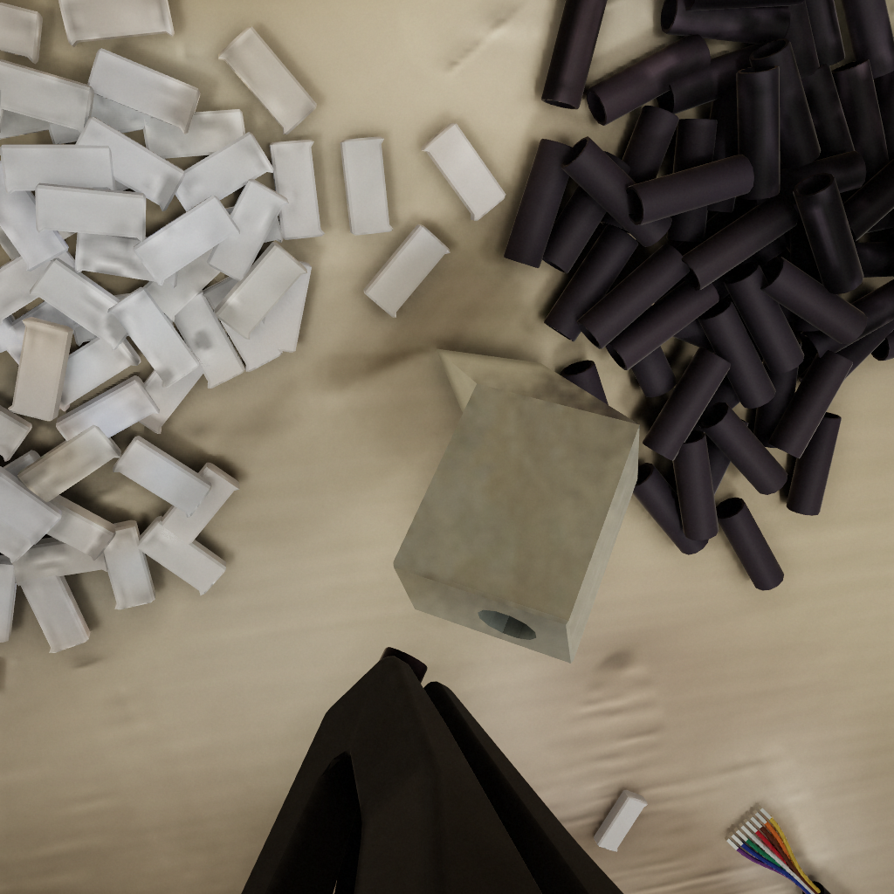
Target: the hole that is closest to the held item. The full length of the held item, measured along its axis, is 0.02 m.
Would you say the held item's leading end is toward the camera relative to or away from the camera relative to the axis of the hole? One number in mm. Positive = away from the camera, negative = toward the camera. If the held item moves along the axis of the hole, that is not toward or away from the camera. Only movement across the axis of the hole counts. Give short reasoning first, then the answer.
Leading end at (406, 657), hole at (506, 625)
Gap along the axis ≈ 8.2 mm
Pushed straight in, it lands at (429, 605)
Its miss has a component of 12.4 px away from the camera
Scale that way ≈ 2.04 px/mm
Offset = 12.4 / 2.04 = 6.1 mm
So: +6.1

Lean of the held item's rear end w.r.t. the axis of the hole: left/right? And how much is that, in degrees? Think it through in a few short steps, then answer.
Leading end at (406, 657)
10 mm back along its center line: (374, 724)
If it were straight, that would be at (377, 724)
The difference has a component of 2.7 px left
At about 7.34 px/mm, that's 2.7 / 7.34 = 0.4 mm
Its rear end leans asin(0.4 / 10) = 2° that way, so its leading end points right
So: left, 2°

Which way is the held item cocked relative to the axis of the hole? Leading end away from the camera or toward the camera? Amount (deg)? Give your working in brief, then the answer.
If it were straight, the held item would be seen about 77° from end-on
It's seen about 82° from end-on
Its rear end leans 82 - 77 = 5° away from the camera, so its leading end points toward the camera
So: toward, 5°
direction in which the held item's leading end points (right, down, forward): [0.42, -0.83, 0.36]
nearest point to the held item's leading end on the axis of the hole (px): (485, 680)
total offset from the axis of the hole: 12.6 mm
